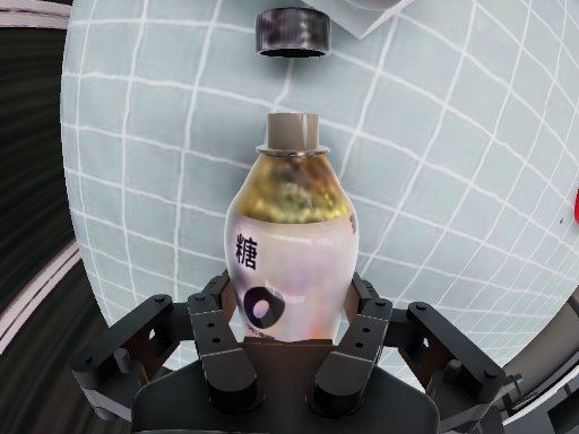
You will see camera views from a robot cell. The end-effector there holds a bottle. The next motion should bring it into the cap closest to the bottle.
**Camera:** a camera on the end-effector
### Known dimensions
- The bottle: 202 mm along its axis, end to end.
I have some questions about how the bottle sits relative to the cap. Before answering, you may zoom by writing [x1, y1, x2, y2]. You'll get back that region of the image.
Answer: [130, 40, 430, 340]
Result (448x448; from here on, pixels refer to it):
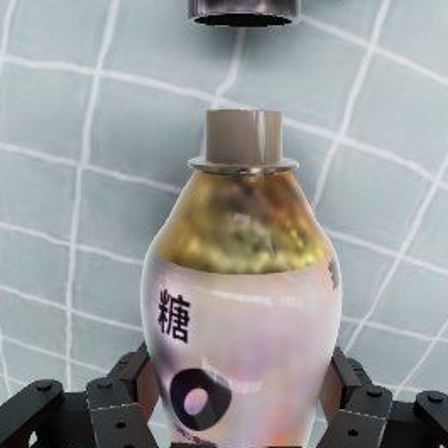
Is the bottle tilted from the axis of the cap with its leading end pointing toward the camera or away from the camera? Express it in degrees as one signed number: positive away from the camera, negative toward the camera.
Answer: 6
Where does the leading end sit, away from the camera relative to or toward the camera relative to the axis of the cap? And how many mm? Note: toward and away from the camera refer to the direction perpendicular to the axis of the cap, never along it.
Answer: Hard to tell from this view: probably between 9.0 mm toward and 7.0 mm away. A closer look or another angle would help.
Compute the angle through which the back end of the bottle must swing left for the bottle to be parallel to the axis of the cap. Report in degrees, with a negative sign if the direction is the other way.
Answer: 0
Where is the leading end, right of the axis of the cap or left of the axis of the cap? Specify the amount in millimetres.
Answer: Right, 0.4 mm
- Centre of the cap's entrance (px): (242, 20)
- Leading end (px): (243, 109)
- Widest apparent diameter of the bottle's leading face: 78 px
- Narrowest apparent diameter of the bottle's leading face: 1 px
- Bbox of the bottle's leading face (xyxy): [204, 109, 282, 110]
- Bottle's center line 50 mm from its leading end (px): (242, 271)
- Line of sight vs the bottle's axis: 89°
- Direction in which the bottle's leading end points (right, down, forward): [0.00, -0.92, -0.39]
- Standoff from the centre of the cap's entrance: 26.6 mm
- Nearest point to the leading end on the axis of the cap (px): (242, 108)
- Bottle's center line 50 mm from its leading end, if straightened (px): (242, 264)
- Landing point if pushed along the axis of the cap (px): (244, 18)
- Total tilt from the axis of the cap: 6°
